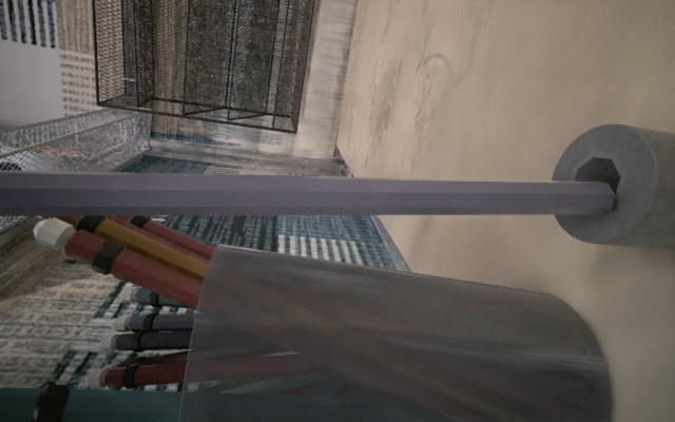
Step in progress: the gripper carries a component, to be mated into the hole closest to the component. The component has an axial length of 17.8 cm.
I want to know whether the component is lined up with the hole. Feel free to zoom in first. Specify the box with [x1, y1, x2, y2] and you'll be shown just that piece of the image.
[415, 50, 675, 310]
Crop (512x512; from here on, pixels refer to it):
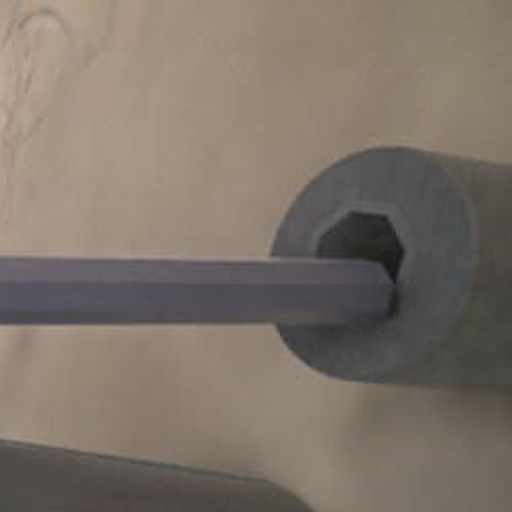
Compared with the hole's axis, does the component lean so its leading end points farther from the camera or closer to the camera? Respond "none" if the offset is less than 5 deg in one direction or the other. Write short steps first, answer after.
Leading end at (369, 291)
30 mm back along its center line: (121, 289)
If it were straight, that would be at (119, 260)
The difference has a component of 6.3 px closer to the camera
At about 5.3 px/mm, that's 6.3 / 5.3 = 1.2 mm
Its back end leans asin(1.2 / 30) = 2° that way, so its leading end points farther from the camera
Answer: none
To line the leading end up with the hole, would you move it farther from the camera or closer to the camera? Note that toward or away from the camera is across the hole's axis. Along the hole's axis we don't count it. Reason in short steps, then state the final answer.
Leading end at (369, 291), hole at (353, 263)
Gap along the axis ≈ 1.4 mm
Pushed straight in, it lands at (379, 292)
Its miss has a component of 31.8 px closer to the camera
Scale that way ≈ 7.71 px/mm
Offset = 31.8 / 7.71 = 4.1 mm
Answer: farther
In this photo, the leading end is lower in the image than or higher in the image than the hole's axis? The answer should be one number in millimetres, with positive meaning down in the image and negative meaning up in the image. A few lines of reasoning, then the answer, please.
Leading end at (369, 291), hole at (353, 263)
Gap along the axis ≈ 1.4 mm
Pushed straight in, it lands at (379, 292)
Its miss has a component of 25.4 px down in the image
Scale that way ≈ 9.04 px/mm
Offset = 25.4 / 9.04 = 2.8 mm
Answer: 2.8
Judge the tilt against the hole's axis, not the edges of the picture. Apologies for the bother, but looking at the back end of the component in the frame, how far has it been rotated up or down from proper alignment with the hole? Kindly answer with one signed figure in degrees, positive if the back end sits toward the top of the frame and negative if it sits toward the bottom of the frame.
-5°
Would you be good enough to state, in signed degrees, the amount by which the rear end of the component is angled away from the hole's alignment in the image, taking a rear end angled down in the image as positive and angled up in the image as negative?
+5°
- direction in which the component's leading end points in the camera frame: [0.98, 0.00, 0.20]
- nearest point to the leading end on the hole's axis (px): (343, 262)
